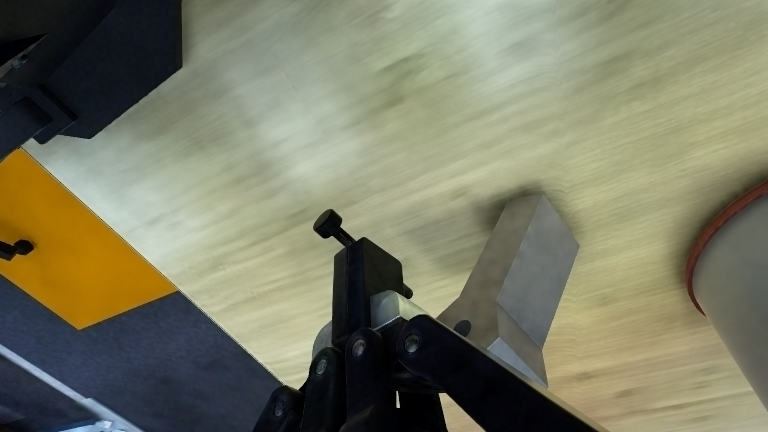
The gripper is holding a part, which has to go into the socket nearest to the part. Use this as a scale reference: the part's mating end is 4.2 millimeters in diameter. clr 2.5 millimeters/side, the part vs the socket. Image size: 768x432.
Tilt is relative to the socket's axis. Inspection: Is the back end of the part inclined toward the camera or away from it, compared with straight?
The back end is inclined 2° away from the camera.
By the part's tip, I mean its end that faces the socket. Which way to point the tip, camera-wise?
Away from the camera.
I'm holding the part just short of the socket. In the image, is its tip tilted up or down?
Up
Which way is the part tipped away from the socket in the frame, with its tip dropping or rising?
rising
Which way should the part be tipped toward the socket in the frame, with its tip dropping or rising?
dropping
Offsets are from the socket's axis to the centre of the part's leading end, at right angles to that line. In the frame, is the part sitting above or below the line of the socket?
Below
